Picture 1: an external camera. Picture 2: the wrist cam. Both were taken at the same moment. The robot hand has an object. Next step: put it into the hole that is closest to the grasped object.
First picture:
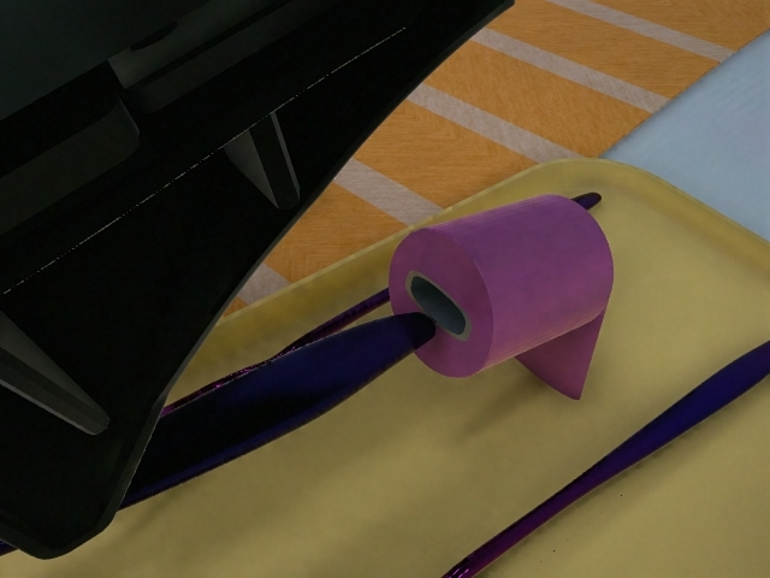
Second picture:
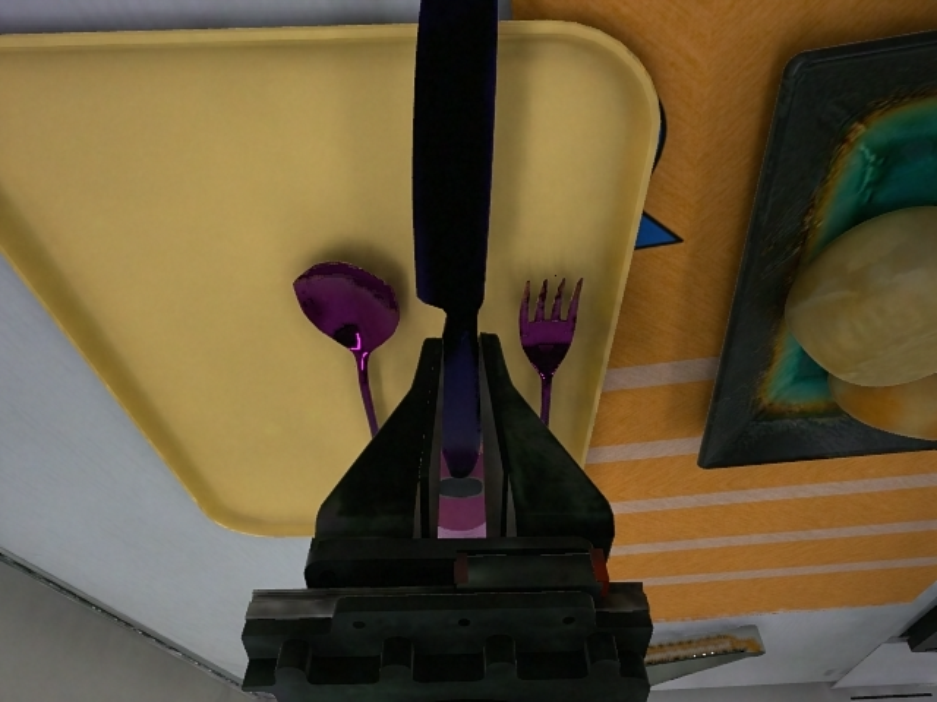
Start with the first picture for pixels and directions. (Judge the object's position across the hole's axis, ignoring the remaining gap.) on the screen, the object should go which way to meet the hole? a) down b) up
b
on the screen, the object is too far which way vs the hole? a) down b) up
a
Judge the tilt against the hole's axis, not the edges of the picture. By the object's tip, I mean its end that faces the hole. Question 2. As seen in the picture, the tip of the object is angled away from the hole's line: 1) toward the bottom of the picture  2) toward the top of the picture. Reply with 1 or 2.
2
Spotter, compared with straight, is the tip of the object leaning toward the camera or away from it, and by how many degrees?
Toward the camera, 8°
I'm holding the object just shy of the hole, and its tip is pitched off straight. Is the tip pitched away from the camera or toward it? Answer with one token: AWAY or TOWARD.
TOWARD
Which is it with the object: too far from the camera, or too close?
Too far from the camera, 3.6 mm.
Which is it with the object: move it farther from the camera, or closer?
Move it closer to the camera, 3.6 mm.
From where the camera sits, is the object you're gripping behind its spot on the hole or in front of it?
Behind
